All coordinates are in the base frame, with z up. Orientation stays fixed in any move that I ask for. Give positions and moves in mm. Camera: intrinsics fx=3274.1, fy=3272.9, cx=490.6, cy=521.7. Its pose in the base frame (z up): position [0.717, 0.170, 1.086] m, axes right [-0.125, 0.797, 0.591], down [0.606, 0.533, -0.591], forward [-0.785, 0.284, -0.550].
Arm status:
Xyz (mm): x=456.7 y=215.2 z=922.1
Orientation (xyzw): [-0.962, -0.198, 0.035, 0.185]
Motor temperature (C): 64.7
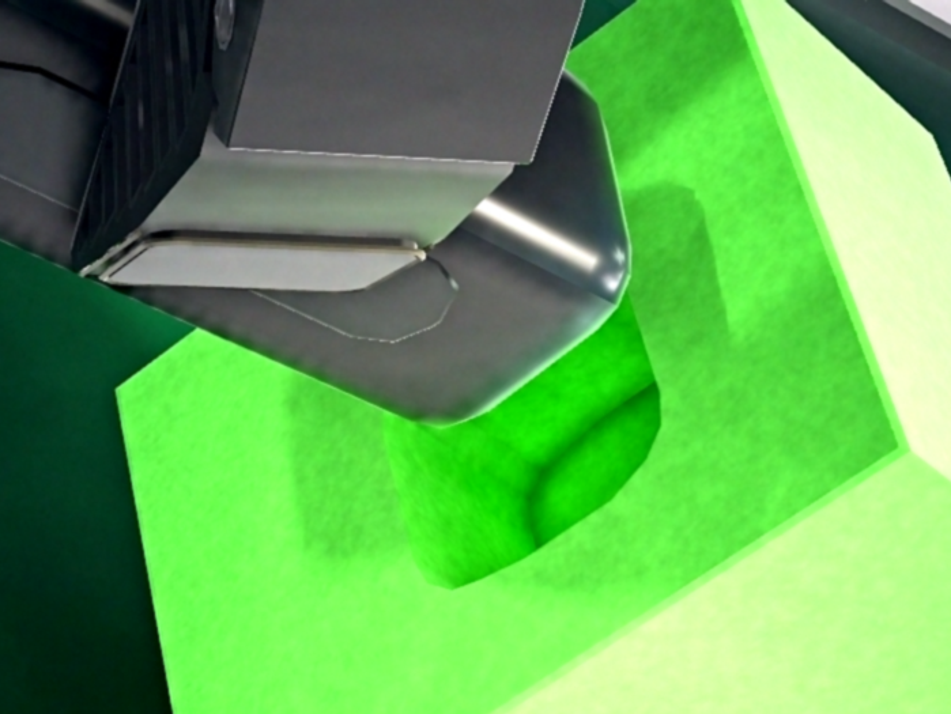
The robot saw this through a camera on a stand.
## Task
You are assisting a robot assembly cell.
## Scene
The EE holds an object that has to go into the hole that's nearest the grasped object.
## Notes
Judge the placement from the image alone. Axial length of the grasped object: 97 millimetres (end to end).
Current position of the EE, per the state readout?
x=456.7 y=215.2 z=922.1
